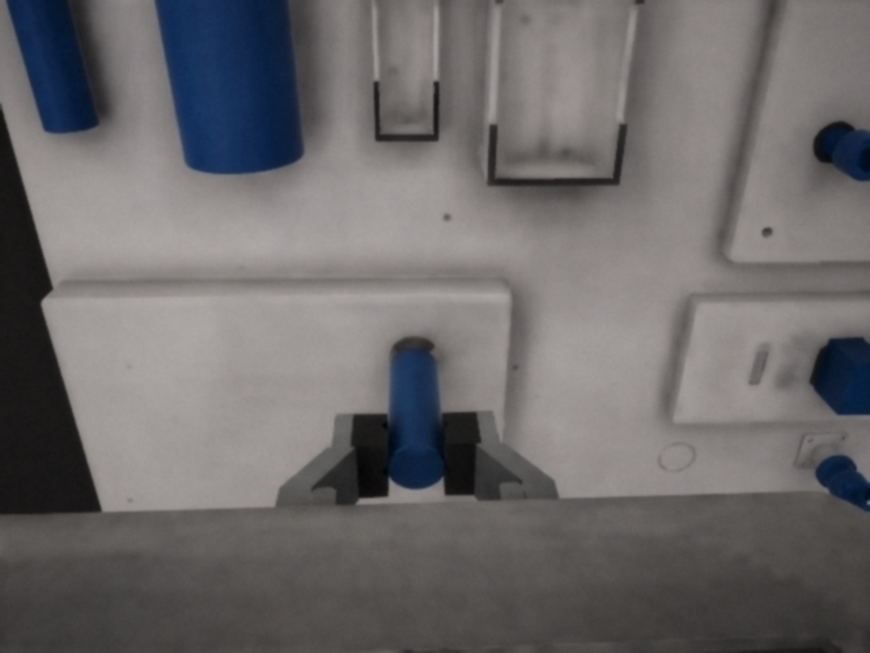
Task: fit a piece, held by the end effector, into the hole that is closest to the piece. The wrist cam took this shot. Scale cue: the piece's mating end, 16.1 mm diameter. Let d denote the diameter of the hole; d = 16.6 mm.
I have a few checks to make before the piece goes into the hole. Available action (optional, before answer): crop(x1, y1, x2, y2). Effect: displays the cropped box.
crop(300, 330, 520, 550)
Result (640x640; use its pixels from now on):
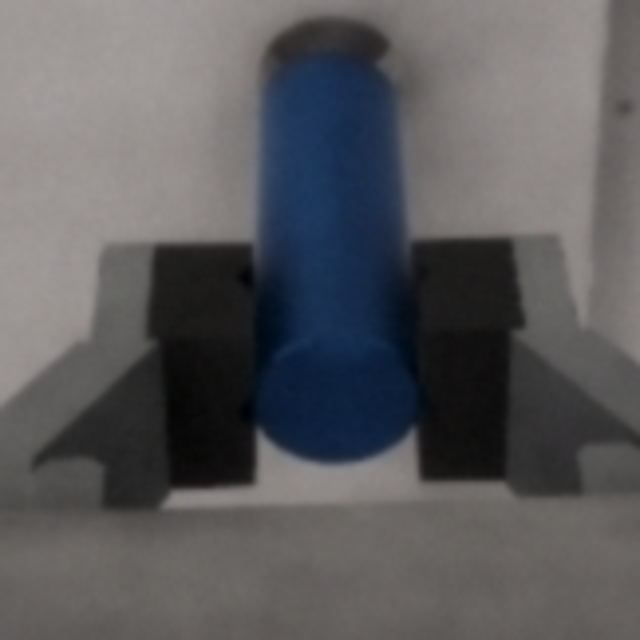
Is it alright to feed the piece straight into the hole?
Yes. It's lined up and straight, so slide it straight in.
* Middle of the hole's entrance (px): (330, 80)
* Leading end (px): (328, 108)
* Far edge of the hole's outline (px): (331, 141)
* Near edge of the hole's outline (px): (328, 17)
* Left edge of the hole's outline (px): (257, 82)
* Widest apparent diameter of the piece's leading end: 141 px
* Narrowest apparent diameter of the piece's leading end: 118 px
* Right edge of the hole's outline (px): (402, 78)
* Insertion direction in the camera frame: [-0.04, -0.49, 0.87]
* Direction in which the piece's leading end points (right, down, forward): [-0.05, -0.50, 0.86]
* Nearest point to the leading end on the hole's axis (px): (330, 109)
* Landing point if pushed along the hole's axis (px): (328, 79)
